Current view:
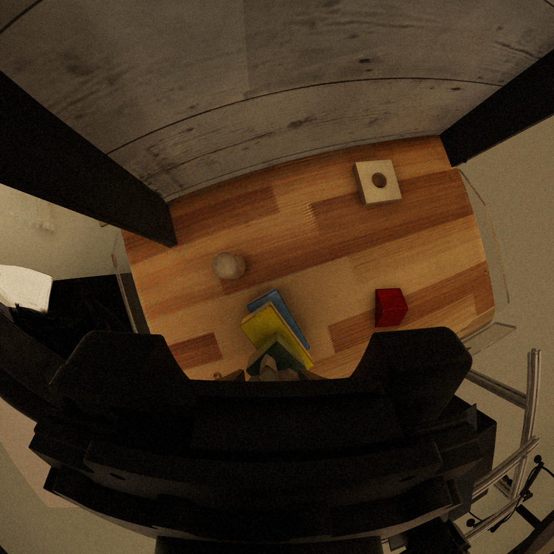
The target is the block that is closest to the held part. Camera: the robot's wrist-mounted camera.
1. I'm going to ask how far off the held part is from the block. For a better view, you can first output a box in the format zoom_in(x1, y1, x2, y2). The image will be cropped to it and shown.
zoom_in(200, 310, 320, 430)
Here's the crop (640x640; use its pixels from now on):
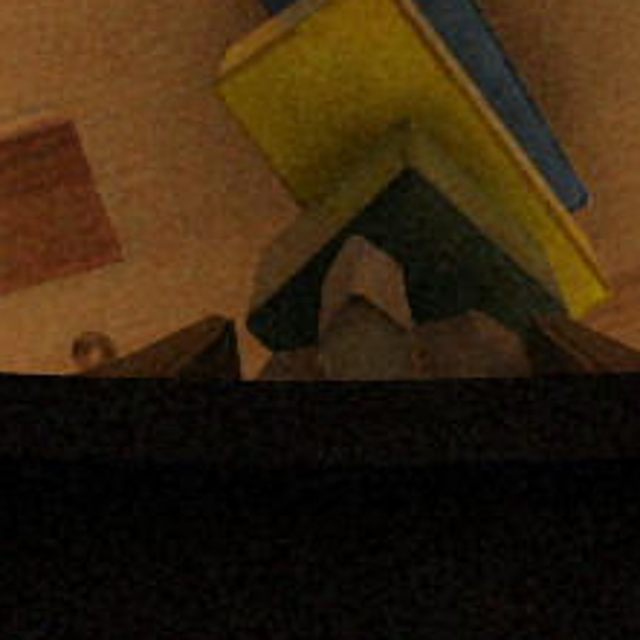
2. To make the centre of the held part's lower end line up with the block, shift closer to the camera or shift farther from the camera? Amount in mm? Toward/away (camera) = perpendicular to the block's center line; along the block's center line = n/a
2.3 mm closer
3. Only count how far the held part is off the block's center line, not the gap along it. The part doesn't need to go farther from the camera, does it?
No, it doesn't.
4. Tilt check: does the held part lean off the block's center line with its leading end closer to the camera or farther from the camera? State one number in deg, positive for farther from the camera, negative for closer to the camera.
3
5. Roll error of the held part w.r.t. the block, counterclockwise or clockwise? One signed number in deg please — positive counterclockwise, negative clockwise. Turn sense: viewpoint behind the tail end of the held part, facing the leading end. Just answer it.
12
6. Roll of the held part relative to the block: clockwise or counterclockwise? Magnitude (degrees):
12° counterclockwise
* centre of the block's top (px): (409, 326)
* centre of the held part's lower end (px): (381, 367)
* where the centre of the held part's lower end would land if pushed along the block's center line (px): (380, 346)
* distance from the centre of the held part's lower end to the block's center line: 4.4 mm
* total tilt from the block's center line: 3°
